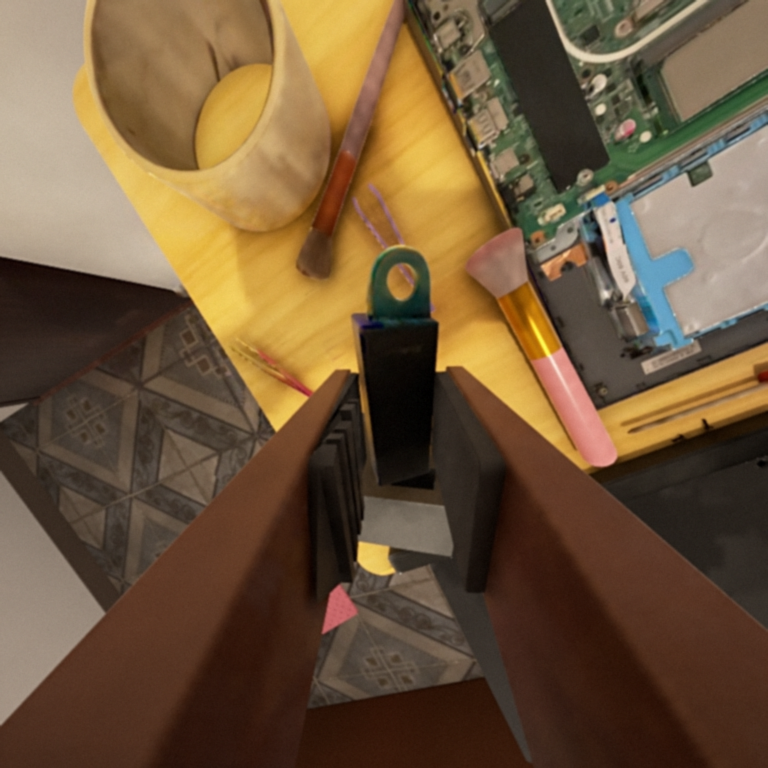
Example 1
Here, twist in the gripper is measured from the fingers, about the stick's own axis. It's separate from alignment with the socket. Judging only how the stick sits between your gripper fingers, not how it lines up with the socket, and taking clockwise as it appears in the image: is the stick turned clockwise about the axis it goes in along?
No
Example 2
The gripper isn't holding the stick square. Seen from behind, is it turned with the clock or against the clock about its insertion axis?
It's turned against the clock.
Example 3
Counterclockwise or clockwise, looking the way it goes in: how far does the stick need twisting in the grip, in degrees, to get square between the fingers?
clockwise, 18 degrees
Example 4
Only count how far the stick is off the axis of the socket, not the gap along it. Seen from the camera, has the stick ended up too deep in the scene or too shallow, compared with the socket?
Too shallow
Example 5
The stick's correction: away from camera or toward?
Away from the camera.
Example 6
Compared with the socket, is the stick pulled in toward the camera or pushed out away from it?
Pulled in
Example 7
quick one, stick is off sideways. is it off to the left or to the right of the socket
to the left
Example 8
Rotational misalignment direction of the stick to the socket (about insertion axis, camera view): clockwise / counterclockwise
counterclockwise
